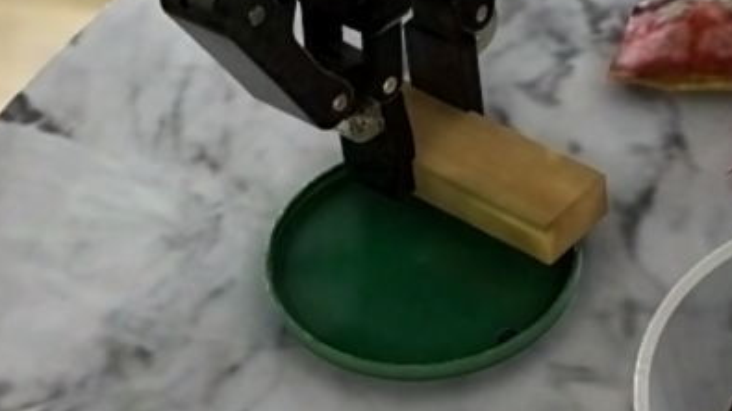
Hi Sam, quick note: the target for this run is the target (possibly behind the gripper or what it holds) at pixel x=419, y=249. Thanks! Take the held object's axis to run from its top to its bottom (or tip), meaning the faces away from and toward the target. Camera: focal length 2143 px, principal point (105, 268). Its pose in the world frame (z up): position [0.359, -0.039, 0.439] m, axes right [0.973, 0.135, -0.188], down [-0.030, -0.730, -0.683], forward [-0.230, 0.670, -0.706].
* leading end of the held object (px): (472, 185)
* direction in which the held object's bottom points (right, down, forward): [0.22, 0.70, 0.68]
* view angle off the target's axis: 44°
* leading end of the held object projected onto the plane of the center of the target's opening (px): (473, 192)
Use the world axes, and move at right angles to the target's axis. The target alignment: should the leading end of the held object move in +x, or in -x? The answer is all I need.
-x
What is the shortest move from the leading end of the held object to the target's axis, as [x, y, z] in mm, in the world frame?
[-14.3, -21.8, 0.0]
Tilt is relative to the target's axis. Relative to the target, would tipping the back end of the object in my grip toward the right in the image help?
Yes
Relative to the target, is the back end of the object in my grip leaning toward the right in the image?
No
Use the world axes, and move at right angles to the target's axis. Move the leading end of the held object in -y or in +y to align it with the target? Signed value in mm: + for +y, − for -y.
-22
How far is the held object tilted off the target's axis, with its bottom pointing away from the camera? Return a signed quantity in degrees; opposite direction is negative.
-1
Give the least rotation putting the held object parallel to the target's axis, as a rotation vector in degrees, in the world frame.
[1, 2, 0]
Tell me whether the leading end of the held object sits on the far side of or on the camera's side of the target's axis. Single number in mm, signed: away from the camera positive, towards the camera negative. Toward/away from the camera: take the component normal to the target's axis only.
20
